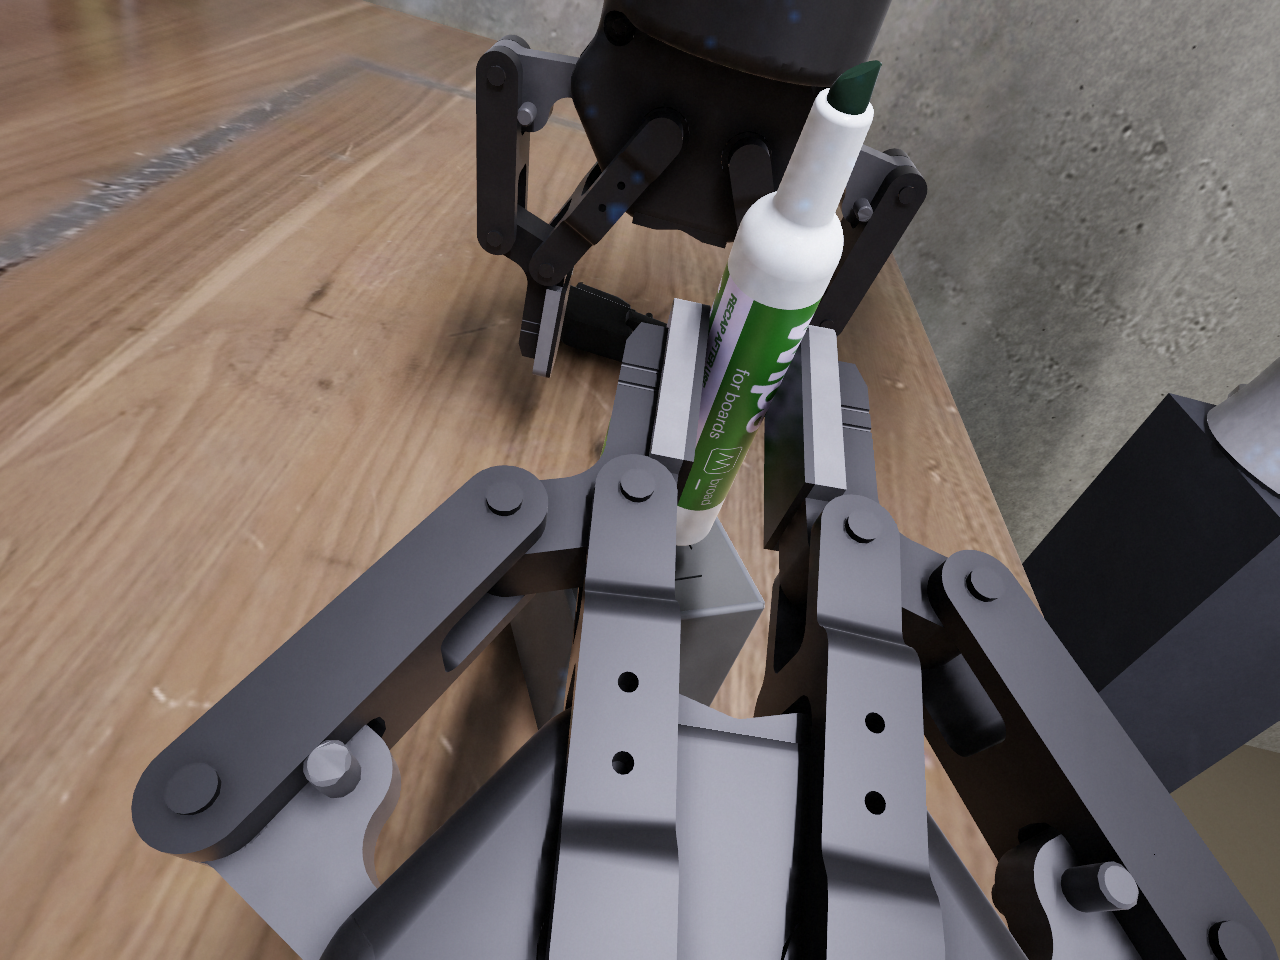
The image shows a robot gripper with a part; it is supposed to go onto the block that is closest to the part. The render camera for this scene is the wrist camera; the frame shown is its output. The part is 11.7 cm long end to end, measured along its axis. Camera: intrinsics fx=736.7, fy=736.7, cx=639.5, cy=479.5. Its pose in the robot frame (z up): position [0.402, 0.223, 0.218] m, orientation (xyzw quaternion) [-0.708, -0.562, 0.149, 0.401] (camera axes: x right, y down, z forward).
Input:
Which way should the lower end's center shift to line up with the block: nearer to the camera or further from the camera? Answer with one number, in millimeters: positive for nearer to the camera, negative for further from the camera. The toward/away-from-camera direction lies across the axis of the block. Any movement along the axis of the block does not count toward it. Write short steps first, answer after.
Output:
Lower end at [678, 514], block at [643, 541]
Gap along the axis ≈ 17.0 mm
Pushed straight on, it lands at [661, 559]
Its miss has a component of 10.8 px nearer to the camera
Scale that way ≈ 2.56 px/mm
Offset = 10.8 / 2.56 = 4.2 mm
Answer: -4.2

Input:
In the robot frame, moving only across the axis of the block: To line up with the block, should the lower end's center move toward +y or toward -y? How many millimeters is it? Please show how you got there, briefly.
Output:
Move to the right ≈ -6.1 mm, along [0.57, 0.82, 0.00]
Move further from the camera ≈ 4.2 mm, along [-0.82, 0.57, 0.00]
y: -6.1 × 0.82 + 4.2 × 0.57 = -2.6 mm
Answer: 2.6 mm -y

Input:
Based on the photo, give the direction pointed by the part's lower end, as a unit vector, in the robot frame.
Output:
[-0.25, 0.17, -0.95]

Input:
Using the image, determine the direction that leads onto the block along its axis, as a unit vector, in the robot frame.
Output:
[0.00, 0.00, -1.00]

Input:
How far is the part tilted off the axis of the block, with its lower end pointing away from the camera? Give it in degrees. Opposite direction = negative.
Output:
18

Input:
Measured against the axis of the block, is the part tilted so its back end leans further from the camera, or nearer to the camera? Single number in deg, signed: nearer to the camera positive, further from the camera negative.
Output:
18
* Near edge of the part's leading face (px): [667, 543]
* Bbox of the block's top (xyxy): [527, 472, 768, 632]
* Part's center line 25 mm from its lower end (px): [699, 462]
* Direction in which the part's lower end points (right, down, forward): [-0.15, 0.52, 0.84]
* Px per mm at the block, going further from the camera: 2.5
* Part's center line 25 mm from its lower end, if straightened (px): [707, 439]
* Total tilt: 18°
